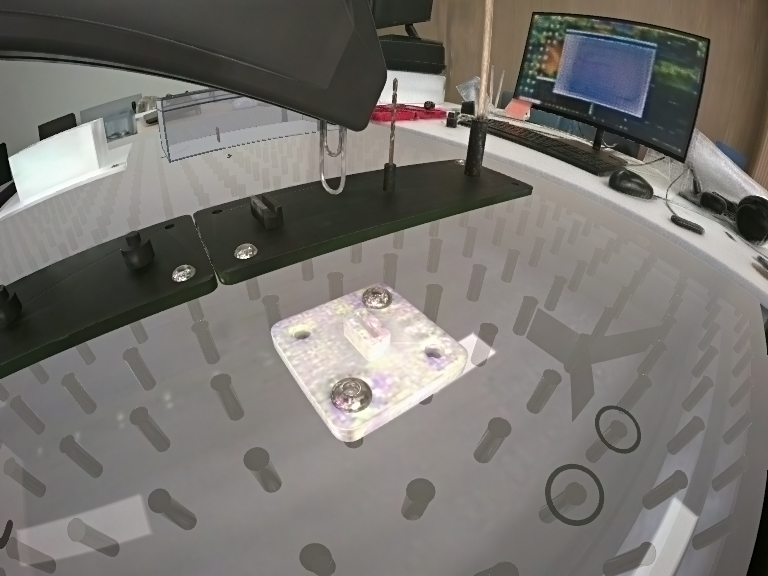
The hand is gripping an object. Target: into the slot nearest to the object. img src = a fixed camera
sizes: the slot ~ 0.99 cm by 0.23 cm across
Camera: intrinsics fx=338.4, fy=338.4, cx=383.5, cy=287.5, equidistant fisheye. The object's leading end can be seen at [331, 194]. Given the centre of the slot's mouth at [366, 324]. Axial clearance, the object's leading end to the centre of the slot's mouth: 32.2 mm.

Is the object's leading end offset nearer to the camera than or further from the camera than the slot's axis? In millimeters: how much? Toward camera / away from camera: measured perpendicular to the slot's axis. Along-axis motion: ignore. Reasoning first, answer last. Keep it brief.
Lower end at [331, 194], slot at [366, 324]
Gap along the axis ≈ 32.2 mm
Pushed straight in, it lands at [336, 316]
Its miss has a component of 8.7 px further from the camera
Scale that way ≈ 2.68 px/mm
Offset = 8.7 / 2.68 = 3.2 mm
Final answer: 3.2 mm further
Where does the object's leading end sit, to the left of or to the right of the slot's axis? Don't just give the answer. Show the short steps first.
Lower end at [331, 194], slot at [366, 324]
Gap along the axis ≈ 32.2 mm
Pushed straight in, it lands at [336, 316]
Its miss has a component of 29.8 px to the left
Scale that way ≈ 4.02 px/mm
Offset = 29.8 / 4.02 = 7.4 mm
Final answer: Left
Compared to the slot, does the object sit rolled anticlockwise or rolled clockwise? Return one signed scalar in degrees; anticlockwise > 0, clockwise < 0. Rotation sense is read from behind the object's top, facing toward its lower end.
9
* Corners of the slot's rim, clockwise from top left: [351, 314], [359, 311], [382, 333], [374, 337]
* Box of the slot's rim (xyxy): [351, 311, 382, 337]
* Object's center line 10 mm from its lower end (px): [332, 145]
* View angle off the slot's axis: 47°
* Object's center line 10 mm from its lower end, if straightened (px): [331, 145]
